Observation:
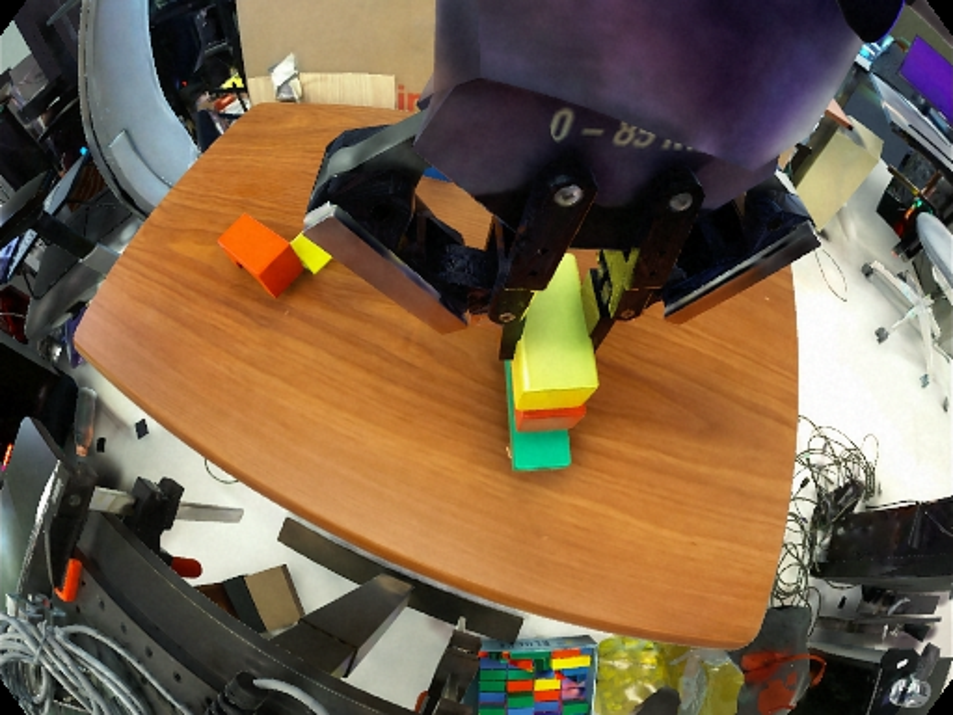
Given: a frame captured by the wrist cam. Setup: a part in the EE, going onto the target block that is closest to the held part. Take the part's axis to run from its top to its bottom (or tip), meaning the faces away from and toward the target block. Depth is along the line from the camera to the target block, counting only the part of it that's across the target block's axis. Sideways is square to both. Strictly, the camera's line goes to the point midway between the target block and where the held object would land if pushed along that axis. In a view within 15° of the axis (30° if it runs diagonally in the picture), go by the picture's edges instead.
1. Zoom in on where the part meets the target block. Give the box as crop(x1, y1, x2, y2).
crop(410, 220, 650, 460)
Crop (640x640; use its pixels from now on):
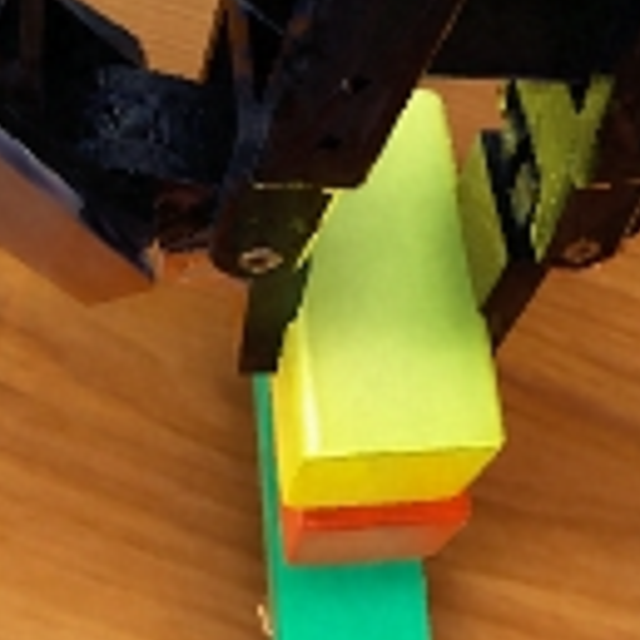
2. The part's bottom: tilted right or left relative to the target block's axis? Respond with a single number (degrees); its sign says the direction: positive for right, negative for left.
0
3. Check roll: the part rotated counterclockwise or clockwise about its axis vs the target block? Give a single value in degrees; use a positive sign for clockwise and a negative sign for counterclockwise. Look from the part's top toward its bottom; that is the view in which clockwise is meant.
0
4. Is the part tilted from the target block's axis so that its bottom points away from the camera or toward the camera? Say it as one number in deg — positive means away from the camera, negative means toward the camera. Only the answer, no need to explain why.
1
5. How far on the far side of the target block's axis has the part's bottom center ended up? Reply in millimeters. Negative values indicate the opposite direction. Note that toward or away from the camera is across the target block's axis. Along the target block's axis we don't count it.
1.4
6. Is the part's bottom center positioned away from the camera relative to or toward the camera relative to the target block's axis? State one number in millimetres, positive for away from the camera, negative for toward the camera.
1.4
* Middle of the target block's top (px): [370, 354]
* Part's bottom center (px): [350, 334]
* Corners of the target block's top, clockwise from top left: [272, 205], [426, 202], [474, 520], [300, 530]
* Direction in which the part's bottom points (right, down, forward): [0.00, 0.38, 0.93]
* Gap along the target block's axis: 1.6 mm
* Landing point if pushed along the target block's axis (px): [349, 338]
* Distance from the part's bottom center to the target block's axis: 4.5 mm
